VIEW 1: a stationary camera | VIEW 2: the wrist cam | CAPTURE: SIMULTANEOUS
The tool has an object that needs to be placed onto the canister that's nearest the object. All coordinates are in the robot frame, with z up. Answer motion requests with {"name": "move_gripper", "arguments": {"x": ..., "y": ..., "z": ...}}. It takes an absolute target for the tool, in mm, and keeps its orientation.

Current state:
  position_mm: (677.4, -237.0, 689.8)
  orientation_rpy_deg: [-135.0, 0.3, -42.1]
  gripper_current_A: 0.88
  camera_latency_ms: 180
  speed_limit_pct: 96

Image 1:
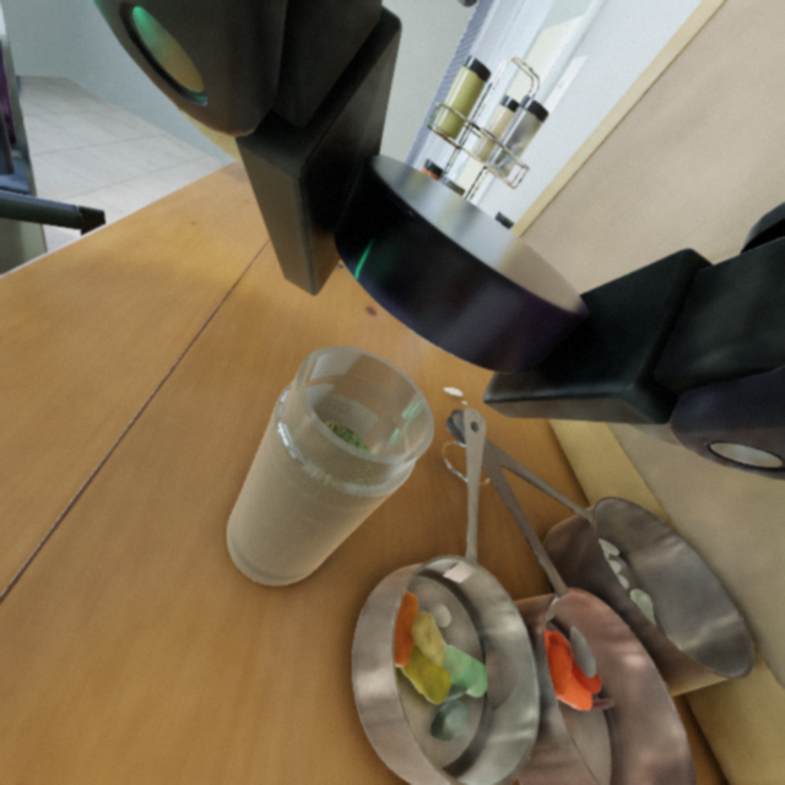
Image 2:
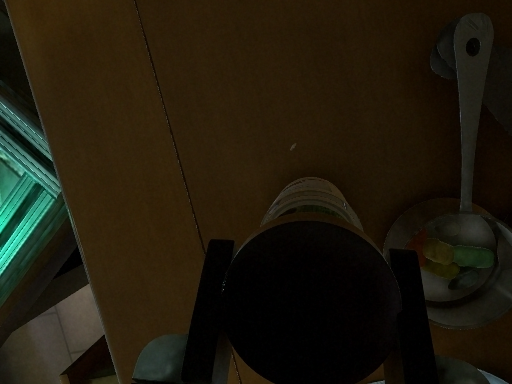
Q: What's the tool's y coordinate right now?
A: -237.0 mm
